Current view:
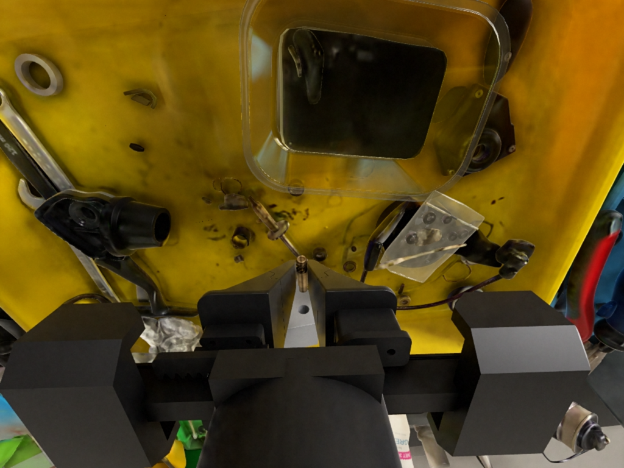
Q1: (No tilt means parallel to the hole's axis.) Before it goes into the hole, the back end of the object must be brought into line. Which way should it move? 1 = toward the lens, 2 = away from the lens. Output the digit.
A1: 2
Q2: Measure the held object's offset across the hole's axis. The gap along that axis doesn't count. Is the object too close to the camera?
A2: No.
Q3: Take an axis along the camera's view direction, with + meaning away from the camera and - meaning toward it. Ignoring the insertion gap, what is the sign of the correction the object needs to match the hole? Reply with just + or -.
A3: -
